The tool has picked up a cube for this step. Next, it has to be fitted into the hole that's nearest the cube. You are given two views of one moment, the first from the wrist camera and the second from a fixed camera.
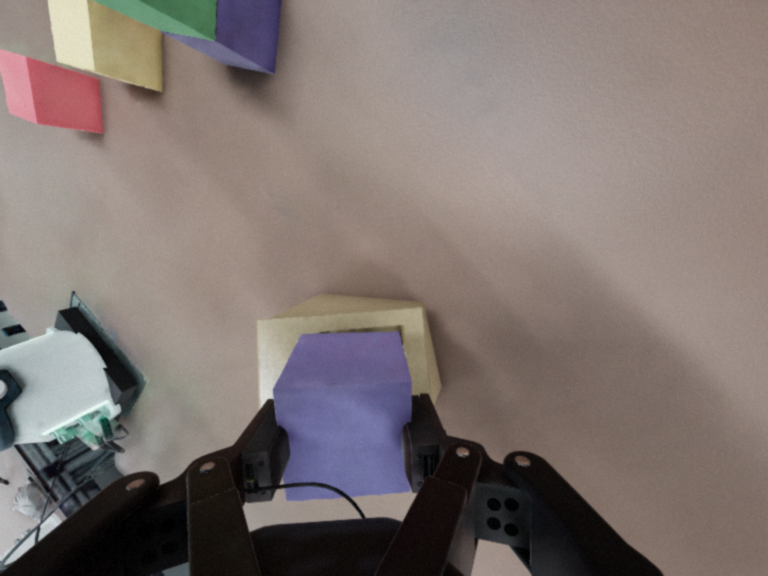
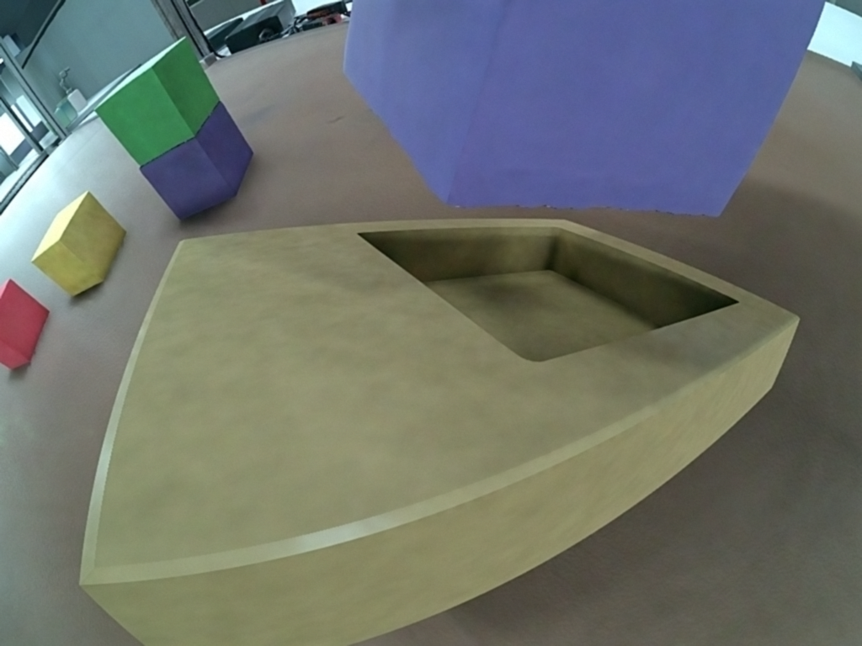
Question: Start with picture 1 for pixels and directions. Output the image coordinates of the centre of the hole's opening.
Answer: (364, 371)
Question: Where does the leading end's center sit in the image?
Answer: (351, 373)
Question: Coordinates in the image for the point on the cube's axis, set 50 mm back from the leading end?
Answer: (347, 429)
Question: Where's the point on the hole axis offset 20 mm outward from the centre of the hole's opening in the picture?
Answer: (364, 375)
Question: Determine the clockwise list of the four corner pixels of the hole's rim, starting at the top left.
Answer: (316, 331), (404, 324), (411, 411), (321, 421)
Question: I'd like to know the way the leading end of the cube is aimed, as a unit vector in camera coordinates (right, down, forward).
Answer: [-0.06, -0.25, 0.97]
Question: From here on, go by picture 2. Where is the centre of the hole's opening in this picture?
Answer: (551, 261)
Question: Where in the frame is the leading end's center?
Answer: (528, 127)
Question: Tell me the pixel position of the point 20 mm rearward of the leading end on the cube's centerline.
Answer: (560, 30)
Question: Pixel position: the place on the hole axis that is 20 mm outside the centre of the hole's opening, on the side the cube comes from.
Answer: (565, 166)
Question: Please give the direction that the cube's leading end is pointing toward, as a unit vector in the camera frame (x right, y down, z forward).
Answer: [-0.19, 0.67, 0.72]
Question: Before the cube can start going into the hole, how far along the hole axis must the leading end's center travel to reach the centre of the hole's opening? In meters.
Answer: 0.0264 m
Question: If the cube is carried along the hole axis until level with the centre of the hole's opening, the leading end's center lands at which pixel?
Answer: (513, 259)
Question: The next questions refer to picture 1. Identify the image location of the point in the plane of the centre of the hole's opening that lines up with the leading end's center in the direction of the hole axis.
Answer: (352, 368)
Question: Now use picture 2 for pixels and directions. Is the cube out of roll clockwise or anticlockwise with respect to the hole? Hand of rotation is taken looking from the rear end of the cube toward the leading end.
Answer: clockwise
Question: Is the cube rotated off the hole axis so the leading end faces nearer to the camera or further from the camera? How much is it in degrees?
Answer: further, 19°
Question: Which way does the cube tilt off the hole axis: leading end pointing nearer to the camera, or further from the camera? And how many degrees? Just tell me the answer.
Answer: further, 19°
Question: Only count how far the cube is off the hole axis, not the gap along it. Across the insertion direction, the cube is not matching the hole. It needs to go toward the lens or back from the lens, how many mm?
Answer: Back from the lens, 3.5 mm.
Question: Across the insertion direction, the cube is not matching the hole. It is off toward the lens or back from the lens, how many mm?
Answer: Toward the lens, 3.5 mm.
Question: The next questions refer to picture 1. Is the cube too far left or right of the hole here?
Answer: left
